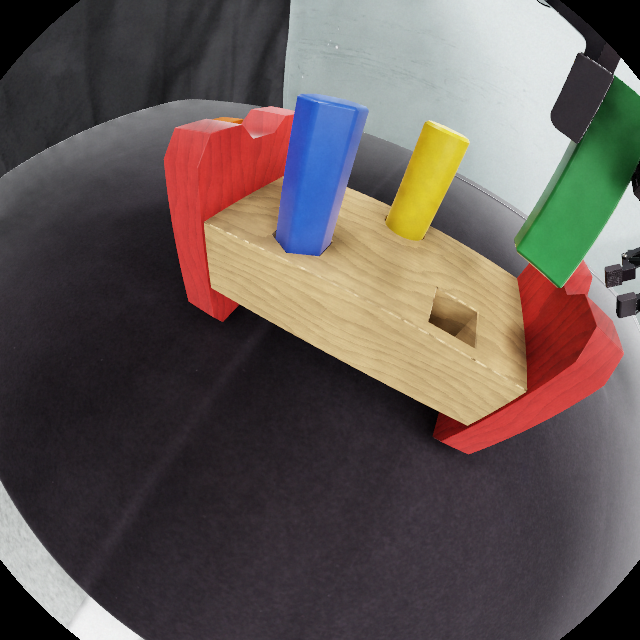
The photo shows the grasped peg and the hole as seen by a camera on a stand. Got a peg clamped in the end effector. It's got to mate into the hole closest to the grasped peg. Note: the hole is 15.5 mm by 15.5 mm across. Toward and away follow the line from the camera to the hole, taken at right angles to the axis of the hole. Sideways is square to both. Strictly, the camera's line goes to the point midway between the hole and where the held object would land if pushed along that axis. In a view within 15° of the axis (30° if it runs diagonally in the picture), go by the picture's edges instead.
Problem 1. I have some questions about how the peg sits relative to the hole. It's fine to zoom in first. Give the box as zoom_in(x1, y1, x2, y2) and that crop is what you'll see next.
zoom_in(380, 110, 640, 370)
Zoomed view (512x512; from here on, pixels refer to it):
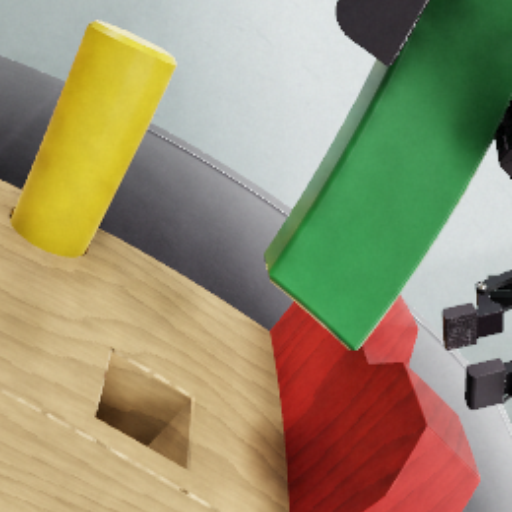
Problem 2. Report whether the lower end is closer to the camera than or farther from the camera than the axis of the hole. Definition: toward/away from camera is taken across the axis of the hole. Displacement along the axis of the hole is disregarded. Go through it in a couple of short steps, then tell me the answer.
Lower end at (305, 302), hole at (149, 405)
Gap along the axis ≈ 25.2 mm
Pushed straight in, it lands at (202, 420)
Its miss has a component of 27.1 px farther from the camera
Scale that way ≈ 3.73 px/mm
Offset = 27.1 / 3.73 = 7.3 mm
Answer: Farther
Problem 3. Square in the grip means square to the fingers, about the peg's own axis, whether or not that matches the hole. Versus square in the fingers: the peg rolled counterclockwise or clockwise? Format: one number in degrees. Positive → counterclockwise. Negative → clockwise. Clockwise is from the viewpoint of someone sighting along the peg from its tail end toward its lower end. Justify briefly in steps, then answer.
Across its lower end, its midline runs from (261, 266) to (345, 339)
Square in the fingers, that would run from (261, 266) to (346, 339)
So it's rolled about 2° counterclockwise
Answer: 2
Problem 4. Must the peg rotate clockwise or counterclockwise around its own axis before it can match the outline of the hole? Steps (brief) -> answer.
Across its lower end, its midline runs from (261, 266) to (345, 339)
Matched to the hole, that would run from (263, 270) to (342, 334)
So it's rolled about 13° clockwise
Answer: Counterclockwise
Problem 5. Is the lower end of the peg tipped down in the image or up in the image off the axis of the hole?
Down
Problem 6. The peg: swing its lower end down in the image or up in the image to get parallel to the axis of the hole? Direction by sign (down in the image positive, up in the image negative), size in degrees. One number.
-2
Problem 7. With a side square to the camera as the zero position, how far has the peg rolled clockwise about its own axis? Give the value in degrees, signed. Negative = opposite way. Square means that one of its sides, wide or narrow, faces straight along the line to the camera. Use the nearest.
-13
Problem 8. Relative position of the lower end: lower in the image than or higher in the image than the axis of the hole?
Lower
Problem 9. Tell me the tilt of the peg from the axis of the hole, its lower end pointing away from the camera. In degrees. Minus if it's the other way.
-11
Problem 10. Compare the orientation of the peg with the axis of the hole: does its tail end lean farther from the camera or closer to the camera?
Farther
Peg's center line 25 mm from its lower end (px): (404, 147)
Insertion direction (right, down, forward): [-0.19, 0.60, 0.78]
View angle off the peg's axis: 84°
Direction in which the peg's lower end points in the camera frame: [-0.31, 0.69, 0.66]
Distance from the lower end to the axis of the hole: 10.4 mm
